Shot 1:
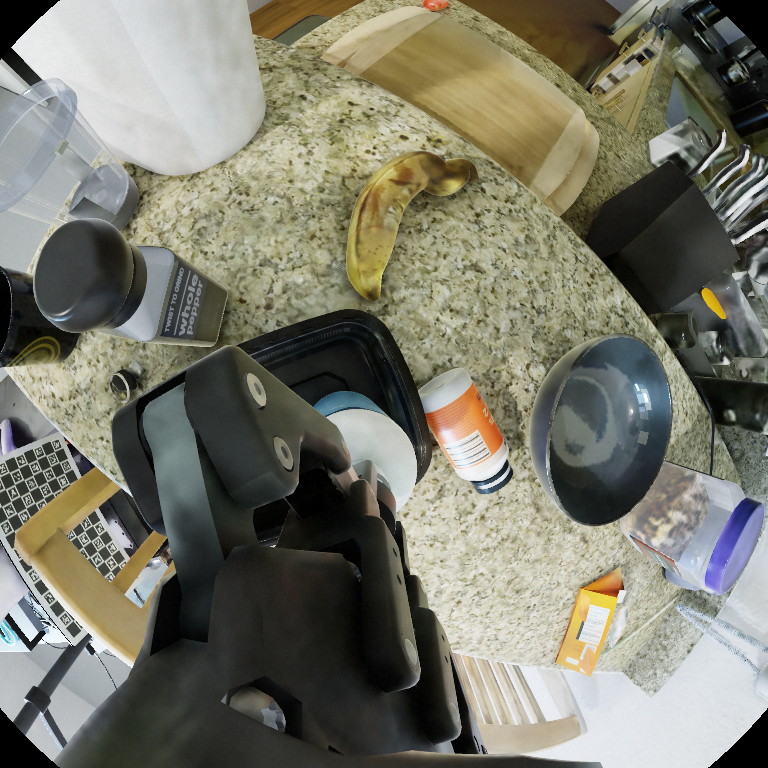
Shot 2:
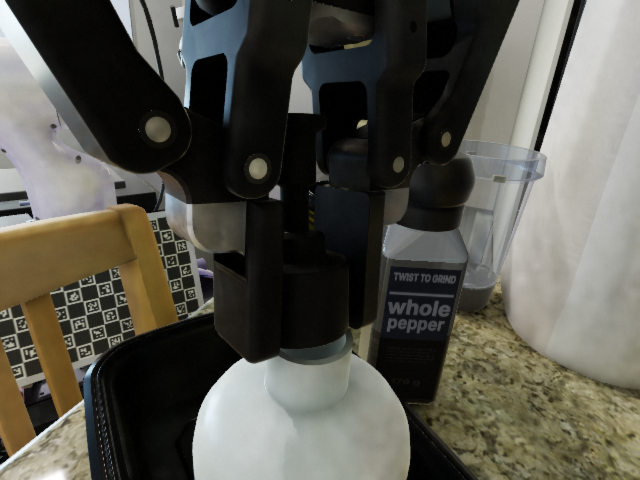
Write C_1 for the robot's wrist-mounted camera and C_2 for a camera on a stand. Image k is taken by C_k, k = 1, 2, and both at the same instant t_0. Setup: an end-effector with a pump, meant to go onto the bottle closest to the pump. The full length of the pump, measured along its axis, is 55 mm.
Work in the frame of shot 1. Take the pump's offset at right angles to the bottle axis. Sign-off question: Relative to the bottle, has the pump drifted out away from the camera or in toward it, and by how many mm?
Out away from the camera, 3.4 mm

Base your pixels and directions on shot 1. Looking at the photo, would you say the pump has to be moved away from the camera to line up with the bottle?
No

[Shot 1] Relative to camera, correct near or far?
Near

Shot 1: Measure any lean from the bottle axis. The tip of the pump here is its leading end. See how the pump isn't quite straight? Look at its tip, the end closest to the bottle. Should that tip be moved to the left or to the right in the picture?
Left

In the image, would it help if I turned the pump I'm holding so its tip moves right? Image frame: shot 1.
No

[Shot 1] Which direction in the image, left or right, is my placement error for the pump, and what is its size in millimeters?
Left, 1.2 mm

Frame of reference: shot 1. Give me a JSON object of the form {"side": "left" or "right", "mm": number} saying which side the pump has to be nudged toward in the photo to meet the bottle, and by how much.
{"side": "right", "mm": 1.2}

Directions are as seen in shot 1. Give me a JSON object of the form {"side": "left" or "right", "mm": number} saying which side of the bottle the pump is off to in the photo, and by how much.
{"side": "left", "mm": 1.2}
